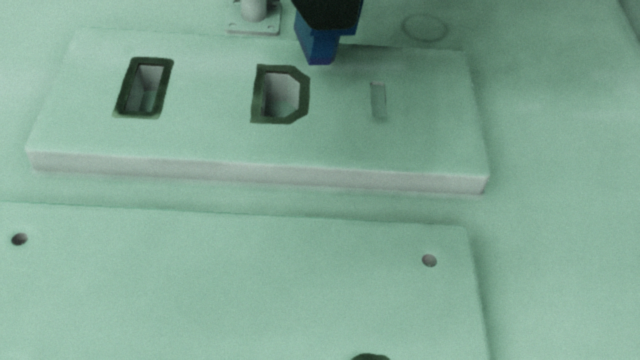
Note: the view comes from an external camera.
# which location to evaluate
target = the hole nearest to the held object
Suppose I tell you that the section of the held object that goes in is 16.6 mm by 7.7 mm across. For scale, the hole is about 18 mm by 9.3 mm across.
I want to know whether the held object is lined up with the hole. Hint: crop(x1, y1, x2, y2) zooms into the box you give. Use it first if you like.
crop(200, 0, 370, 170)
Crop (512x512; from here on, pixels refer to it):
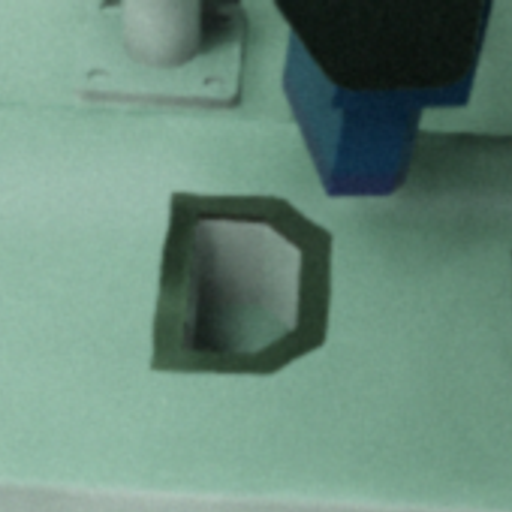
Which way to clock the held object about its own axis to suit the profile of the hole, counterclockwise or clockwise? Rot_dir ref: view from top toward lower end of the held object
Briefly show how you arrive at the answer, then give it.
Across its lower end, its midline runs from [303, 139] to [386, 137]
Matched to the hole, that would run from [302, 131] to [388, 145]
So it's rolled about 18° counterclockwise
Answer: clockwise
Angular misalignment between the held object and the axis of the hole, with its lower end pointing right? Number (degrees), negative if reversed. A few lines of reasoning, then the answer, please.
Lower end at [345, 138]
10 mm back along its center line: [364, 40]
If it were straight, that would be at [352, 43]
The difference has a component of 12.2 px right
At about 11.83 px/mm, that's 12.2 / 11.83 = 1.0 mm
Its top leans asin(1.0 / 10) = 6° that way, so its lower end points left
Answer: -6
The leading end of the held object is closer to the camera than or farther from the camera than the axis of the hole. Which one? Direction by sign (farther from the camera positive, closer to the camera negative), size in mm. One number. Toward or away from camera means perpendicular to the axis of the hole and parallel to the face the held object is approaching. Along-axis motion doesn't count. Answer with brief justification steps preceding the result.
Lower end at [345, 138], hole at [244, 283]
Gap along the axis ≈ 12.2 mm
Pushed straight in, it lands at [337, 242]
Its miss has a component of 45.2 px farther from the camera
Scale that way ≈ 7.33 px/mm
Offset = 45.2 / 7.33 = 6.2 mm
Answer: +6.2
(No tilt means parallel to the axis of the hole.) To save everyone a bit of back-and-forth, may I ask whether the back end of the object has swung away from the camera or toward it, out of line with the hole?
Away
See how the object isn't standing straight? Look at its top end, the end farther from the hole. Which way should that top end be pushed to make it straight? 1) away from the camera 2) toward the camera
2
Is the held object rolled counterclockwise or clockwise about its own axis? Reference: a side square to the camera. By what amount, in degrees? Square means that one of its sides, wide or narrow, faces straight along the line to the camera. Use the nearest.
counterclockwise, 22°
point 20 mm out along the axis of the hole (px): [248, 104]
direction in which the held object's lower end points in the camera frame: [-0.17, 0.68, 0.72]
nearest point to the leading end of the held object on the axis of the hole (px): [246, 178]
